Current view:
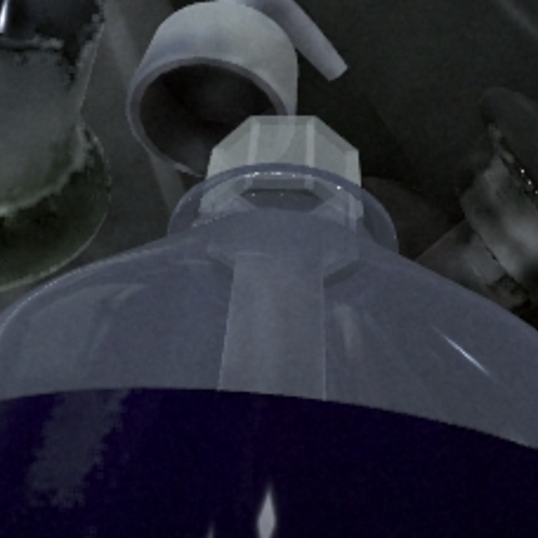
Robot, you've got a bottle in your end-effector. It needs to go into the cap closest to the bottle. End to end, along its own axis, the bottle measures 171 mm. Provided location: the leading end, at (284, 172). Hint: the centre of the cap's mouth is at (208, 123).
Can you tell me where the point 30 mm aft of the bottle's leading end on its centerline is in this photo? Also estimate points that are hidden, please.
(268, 422)
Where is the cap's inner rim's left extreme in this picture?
(138, 111)
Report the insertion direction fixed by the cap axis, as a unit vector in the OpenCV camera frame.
[0.12, -0.70, 0.70]
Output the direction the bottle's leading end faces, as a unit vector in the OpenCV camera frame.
[0.10, -0.67, 0.74]
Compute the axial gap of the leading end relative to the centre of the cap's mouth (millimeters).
10.5 mm
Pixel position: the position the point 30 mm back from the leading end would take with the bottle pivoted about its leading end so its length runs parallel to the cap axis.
(261, 427)
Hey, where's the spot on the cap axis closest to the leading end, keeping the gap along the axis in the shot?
(195, 176)
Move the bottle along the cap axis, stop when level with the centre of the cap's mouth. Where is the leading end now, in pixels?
(289, 117)
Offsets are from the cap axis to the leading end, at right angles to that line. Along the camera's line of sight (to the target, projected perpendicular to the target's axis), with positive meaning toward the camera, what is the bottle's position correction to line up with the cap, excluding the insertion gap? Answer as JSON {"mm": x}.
{"mm": -3.5}
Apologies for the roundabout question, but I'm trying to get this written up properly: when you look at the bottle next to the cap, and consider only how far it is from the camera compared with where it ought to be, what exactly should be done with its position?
Move it farther from the camera
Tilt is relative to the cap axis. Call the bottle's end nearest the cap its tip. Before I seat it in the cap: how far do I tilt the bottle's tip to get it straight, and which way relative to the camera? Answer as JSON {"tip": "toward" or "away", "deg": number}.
{"tip": "toward", "deg": 3}
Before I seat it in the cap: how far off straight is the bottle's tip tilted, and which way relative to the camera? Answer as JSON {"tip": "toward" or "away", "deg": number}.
{"tip": "away", "deg": 3}
